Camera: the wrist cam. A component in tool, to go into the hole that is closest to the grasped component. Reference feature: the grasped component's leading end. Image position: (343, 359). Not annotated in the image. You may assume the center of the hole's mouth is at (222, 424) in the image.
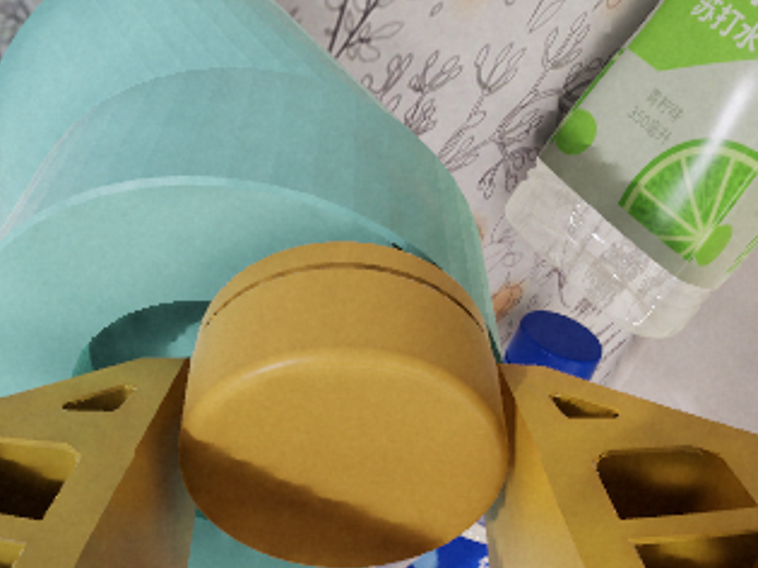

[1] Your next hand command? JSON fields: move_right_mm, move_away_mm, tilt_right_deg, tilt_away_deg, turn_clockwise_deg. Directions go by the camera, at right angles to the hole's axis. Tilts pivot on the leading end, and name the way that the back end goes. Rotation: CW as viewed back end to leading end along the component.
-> {"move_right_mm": -12.0, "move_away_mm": 14.6, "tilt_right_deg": -1, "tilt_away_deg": 0, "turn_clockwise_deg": 0}
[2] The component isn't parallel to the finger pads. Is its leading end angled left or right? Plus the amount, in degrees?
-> 2 deg left
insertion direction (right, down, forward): [-0.02, -0.39, 0.92]
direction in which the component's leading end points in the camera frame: [-0.04, -0.40, 0.92]
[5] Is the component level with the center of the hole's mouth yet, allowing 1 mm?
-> no
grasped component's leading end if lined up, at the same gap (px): (219, 443)
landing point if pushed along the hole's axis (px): (343, 340)
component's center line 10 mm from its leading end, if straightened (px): (341, 428)
